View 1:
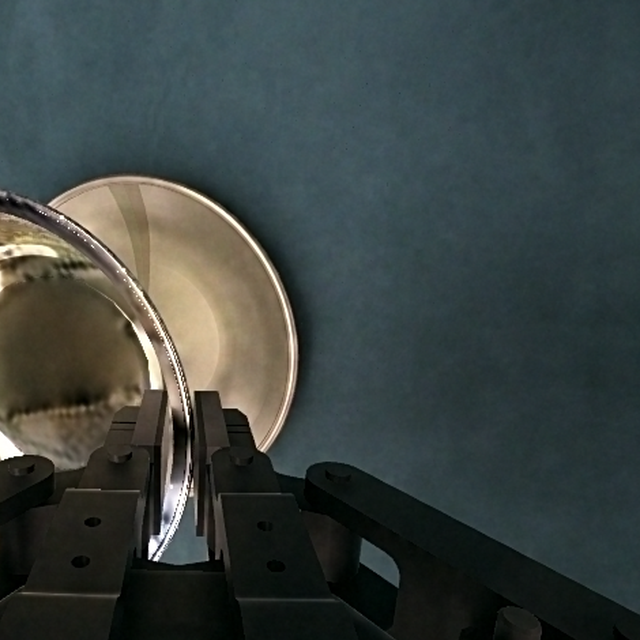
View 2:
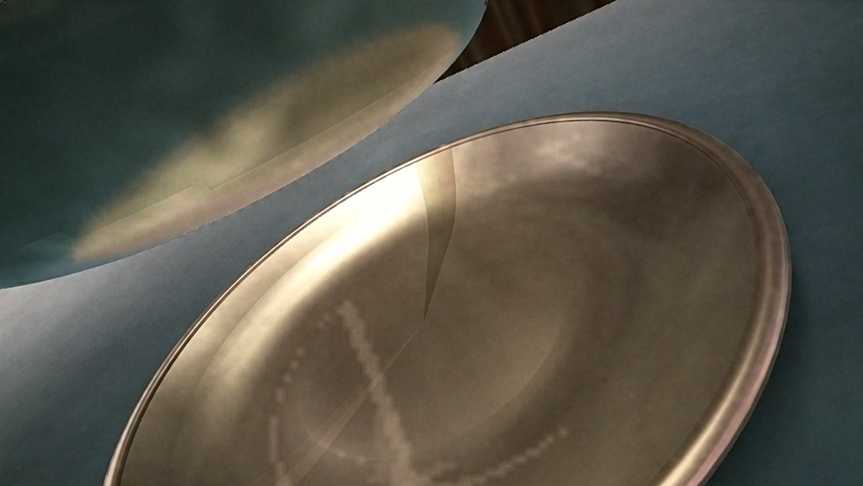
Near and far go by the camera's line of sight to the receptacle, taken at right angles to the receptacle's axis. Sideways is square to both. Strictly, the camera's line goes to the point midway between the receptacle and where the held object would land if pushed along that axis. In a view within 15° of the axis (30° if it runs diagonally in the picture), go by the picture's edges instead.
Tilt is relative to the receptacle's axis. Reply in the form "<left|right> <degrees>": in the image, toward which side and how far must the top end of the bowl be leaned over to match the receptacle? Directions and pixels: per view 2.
left 5

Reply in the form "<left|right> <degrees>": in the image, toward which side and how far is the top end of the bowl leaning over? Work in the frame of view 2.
right 5

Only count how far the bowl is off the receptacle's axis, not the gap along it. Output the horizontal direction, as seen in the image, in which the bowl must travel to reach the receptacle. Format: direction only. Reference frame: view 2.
right

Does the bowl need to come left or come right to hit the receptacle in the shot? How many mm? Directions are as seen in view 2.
Right, 8.8 mm

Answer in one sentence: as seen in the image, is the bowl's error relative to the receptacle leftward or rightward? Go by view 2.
Its error is leftward.
